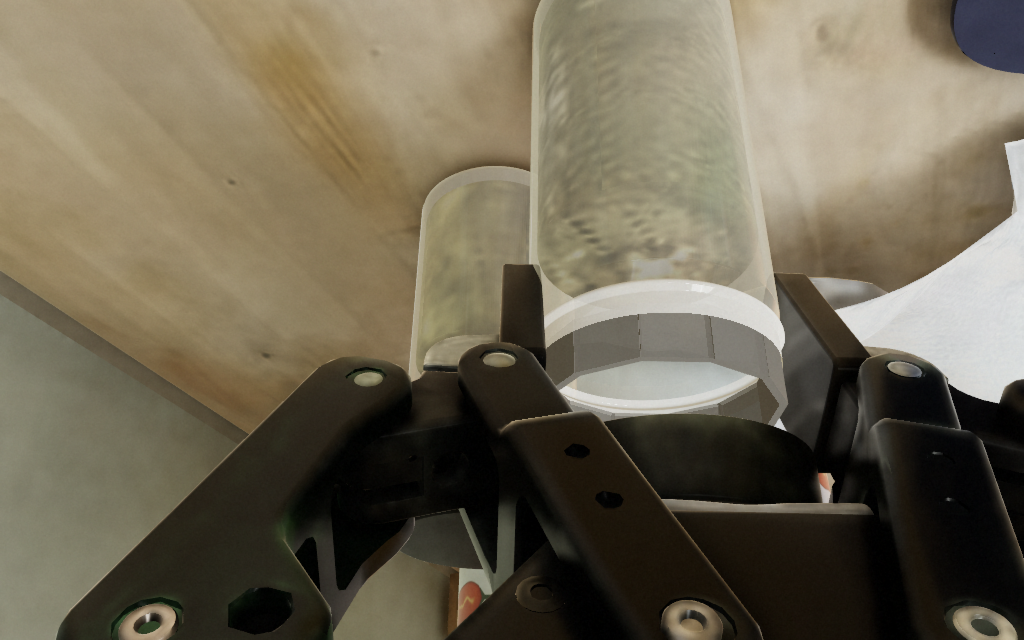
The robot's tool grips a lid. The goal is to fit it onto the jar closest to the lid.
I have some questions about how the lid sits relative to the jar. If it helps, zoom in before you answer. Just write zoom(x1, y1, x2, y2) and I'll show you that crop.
zoom(440, 150, 910, 620)
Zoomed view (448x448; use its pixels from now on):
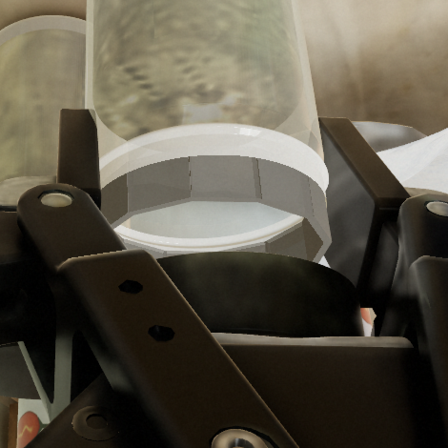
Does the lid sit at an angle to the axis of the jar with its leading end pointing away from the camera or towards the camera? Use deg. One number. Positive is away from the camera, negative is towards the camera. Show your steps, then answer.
If it were straight, the lid would be seen about 69° from end-on
It's seen about 69° from end-on
Its rear end leans 69 - 69 = 0°
Answer: 0
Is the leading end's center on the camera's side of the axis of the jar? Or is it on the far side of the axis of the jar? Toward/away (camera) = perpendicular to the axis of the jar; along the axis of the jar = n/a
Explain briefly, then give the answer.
Leading end at [213, 308], jar at [207, 254]
Gap along the axis ≈ 10.0 mm
Pushed straight on, it lands at [209, 258]
Its miss has a component of 4.1 px away from the camera
Scale that way ≈ 2.23 px/mm
Offset = 4.1 / 2.23 = 1.8 mm
Answer: Far side
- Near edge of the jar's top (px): [202, 197]
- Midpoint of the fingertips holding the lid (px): [196, 152]
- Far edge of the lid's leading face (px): [217, 352]
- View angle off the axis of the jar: 65°
